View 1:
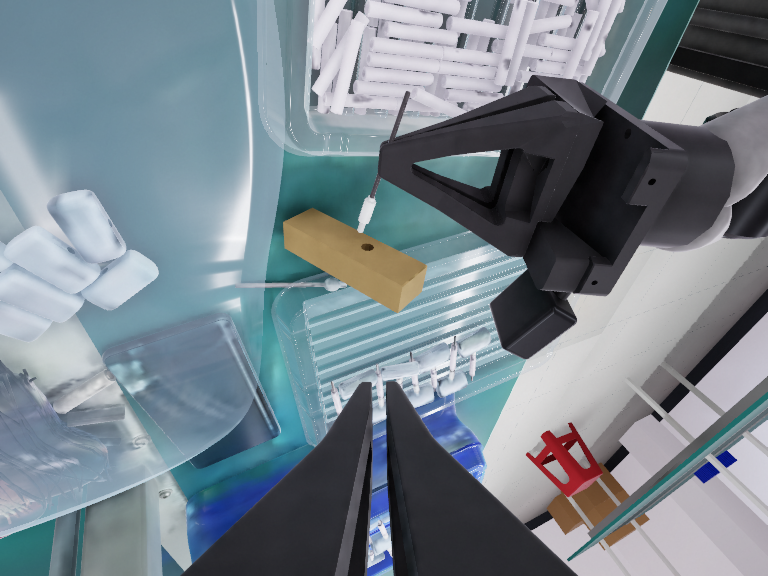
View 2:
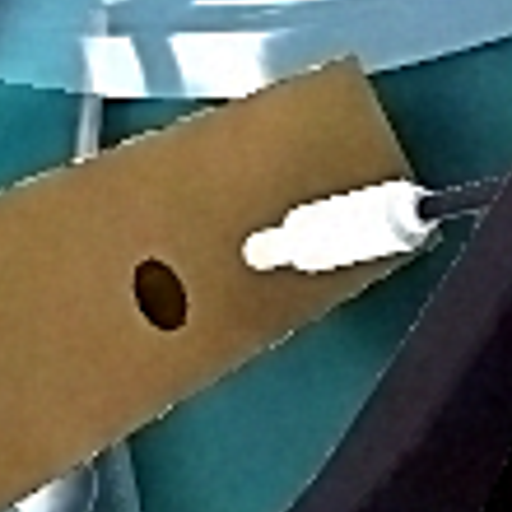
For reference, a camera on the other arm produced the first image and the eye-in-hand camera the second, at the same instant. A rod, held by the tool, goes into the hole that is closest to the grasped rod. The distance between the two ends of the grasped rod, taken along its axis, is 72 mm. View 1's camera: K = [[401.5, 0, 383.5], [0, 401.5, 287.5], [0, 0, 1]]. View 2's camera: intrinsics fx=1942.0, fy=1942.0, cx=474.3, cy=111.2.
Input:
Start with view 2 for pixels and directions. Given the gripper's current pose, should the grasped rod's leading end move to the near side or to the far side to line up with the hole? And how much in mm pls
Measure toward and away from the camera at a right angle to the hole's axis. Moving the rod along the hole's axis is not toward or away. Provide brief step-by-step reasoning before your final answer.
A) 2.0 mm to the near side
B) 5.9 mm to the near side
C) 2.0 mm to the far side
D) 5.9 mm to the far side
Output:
View 2: leading end at (253, 252), hole at (160, 295)
View 1: leading end at (359, 231), hole at (367, 247)
Let g be the gap along the axis, d the offset away from view 2's camera, and s the offset downward in view 2
s ≈ 0.0 mm
In view 2 it looks 9.1 mm out along the axis: 0.78 g + 0.63 d = 9.1
In view 1 it looks -4.7 mm across the axis (right is positive): -0.8 d + 0.6 s = -4.7
Solving: g = 6.9 mm, d = 5.9 mm
Final answer: B
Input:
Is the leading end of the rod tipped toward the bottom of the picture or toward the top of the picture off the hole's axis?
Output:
Up
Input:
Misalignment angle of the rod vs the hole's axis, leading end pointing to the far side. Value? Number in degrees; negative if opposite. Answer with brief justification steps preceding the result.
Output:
If it were straight, the rod would be seen about 54° from end-on
It's seen about 45° from end-on
Its rear end leans 54 - 45 = 9° to the near side, so its leading end points to the far side
Final answer: +9
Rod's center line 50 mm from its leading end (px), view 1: (391, 140)
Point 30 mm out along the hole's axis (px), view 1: (372, 195)
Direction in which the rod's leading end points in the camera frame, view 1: [-0.32, 0.72, 0.61]
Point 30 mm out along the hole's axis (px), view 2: (424, 173)
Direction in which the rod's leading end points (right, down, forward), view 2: [-0.76, 0.22, 0.62]
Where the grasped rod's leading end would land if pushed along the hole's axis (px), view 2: (198, 278)
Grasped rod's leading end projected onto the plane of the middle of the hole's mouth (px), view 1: (359, 242)
